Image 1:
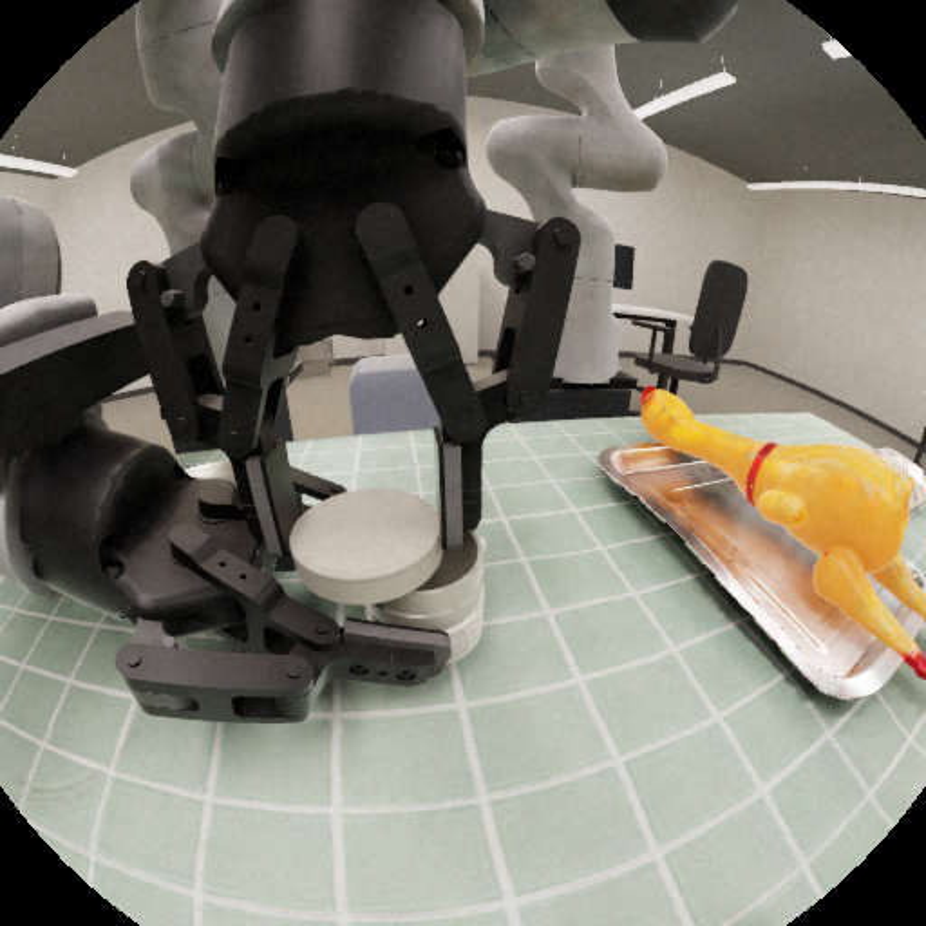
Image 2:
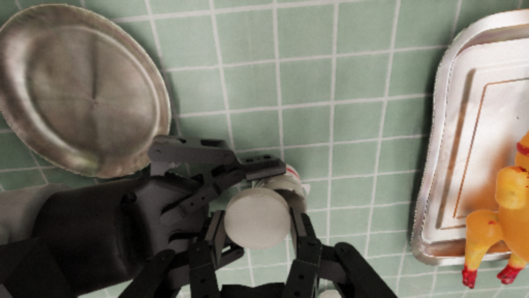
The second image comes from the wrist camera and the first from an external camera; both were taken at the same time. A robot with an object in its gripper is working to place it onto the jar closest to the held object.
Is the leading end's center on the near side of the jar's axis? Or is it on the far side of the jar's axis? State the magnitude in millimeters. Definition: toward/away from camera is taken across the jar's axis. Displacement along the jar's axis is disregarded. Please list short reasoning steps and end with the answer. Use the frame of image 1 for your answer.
Image 1: leading end at (368, 551), jar at (420, 549)
Image 2: leading end at (257, 214), jar at (279, 210)
Let g be the gap along the axis, d the offset away from image 1's camera, and s the offset to the right in image 1
s ≈ -18.7 mm
In image 1 it looks 0.0 mm out along the axis: 0.77 g + 0.63 d + 0.05 s = 0.0
In image 2 it looks 1.3 mm out along the axis: 0.62 g - 0.78 d + 0.01 s = 1.3
Solving: g = 1.7 mm, d = -0.6 mm
So: Near side, 0.6 mm
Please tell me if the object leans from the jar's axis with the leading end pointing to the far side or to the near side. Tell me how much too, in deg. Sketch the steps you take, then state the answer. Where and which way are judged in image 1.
Leading end at (368, 551)
10 mm back along its center line: (364, 529)
If it were straight, that would be at (364, 529)
The difference has a component of 0.4 px to the far side
At about 1.71 px/mm, that's 0.4 / 1.71 = 0.2 mm
Its rear end leans asin(0.2 / 10) = 1° that way, so its leading end points to the near side
So: Near side, 1°
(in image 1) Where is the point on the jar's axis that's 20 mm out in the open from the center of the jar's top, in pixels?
(416, 503)
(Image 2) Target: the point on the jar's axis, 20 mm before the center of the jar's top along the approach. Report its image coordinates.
(282, 227)
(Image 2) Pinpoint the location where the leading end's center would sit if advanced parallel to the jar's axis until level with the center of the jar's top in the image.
(257, 213)
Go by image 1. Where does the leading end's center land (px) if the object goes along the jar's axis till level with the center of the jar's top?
(369, 555)
